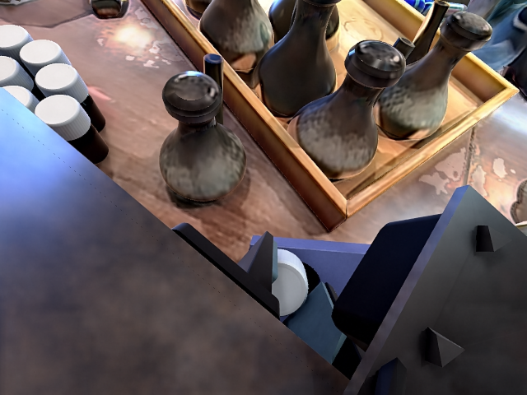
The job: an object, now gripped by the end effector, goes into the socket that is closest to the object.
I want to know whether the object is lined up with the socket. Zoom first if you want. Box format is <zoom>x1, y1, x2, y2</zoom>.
<zoom>190, 200, 350, 360</zoom>
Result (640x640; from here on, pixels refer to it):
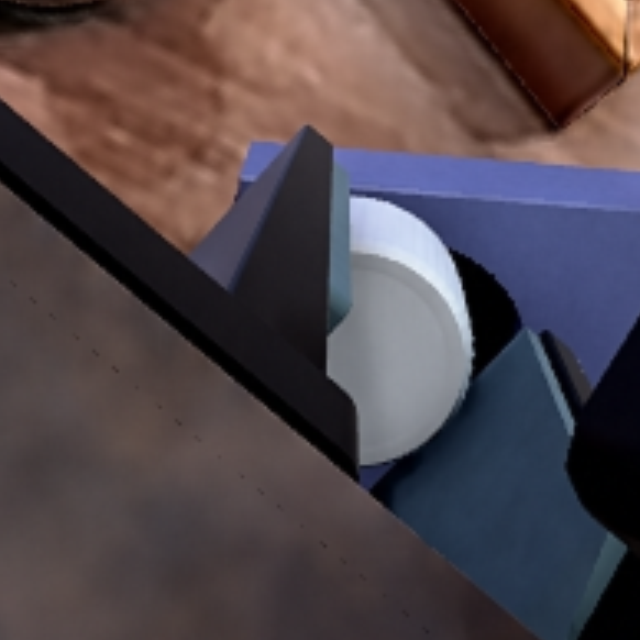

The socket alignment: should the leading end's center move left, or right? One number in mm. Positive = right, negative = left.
7.0

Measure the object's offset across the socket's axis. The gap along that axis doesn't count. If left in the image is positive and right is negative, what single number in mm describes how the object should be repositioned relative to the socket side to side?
-7.0 mm

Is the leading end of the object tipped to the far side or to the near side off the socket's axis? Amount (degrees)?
far side, 5.1°

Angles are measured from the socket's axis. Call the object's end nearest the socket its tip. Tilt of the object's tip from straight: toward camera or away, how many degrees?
Away, 5.1°

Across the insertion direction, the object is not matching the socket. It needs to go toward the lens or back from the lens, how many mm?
Back from the lens, 9.9 mm.

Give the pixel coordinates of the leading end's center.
(352, 302)

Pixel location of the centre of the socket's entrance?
(407, 350)

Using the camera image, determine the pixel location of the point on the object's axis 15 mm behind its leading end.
(352, 355)

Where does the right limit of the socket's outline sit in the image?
(526, 352)

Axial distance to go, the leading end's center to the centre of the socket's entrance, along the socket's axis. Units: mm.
6.2 mm

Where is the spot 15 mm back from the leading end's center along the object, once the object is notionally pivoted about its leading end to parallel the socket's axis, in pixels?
(349, 367)

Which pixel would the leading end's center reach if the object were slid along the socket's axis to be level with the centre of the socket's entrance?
(353, 279)
